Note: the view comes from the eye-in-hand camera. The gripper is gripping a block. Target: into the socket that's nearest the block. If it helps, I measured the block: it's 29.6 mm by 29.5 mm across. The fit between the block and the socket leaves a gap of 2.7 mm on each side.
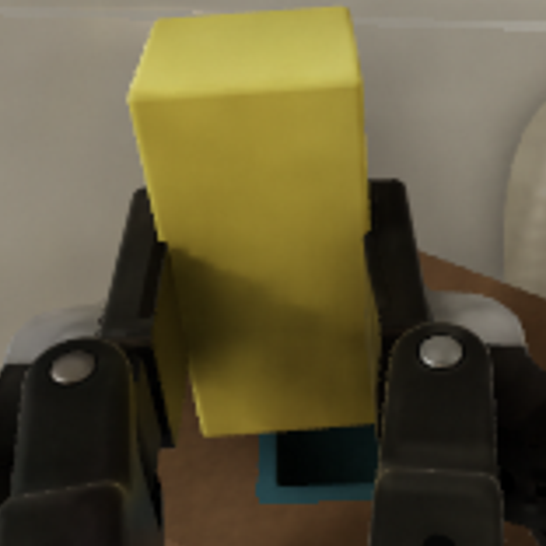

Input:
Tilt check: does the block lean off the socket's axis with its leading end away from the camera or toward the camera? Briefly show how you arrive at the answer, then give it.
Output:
If it were straight, the block would be seen about 36° from end-on
It's seen about 50° from end-on
Its back end leans 50 - 36 = 14° away from the camera, so its leading end points toward the camera
=> Toward
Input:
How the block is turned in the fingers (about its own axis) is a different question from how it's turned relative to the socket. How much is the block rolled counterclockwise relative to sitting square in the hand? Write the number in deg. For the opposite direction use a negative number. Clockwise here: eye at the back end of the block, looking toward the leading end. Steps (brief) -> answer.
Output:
Across its leading end, its midline runs from [209, 382] to [372, 369]
Square in the fingers, that would run from [209, 382] to [372, 370]
So it's rolled about 1° counterclockwise
=> +1
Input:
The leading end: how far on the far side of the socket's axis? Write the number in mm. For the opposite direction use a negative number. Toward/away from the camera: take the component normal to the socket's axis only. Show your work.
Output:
Leading end at [291, 376], socket at [369, 401]
Gap along the axis ≈ 7.7 mm
Pushed straight in, it lands at [291, 400]
Its miss has a component of 1.1 px toward the camera
Scale that way ≈ 4.4 px/mm
Offset = 1.1 / 4.4 = 0.2 mm
=> -0.2
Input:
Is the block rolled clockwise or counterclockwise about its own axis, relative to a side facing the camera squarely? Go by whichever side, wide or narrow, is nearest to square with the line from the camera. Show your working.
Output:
Across its leading end, its midline runs from [209, 382] to [372, 369]
Square to the camera, that would run from [208, 386] to [372, 365]
So it's rolled about 4° clockwise
=> Clockwise
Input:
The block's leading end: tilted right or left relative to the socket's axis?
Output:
Right
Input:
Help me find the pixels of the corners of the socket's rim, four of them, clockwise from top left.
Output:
[275, 331], [449, 327], [474, 480], [275, 487]
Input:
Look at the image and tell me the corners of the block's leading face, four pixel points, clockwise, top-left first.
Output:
[214, 332], [366, 320], [379, 426], [202, 441]
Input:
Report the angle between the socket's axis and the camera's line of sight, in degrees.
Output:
35
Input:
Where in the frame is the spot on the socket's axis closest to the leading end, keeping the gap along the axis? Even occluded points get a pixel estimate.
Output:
[371, 377]
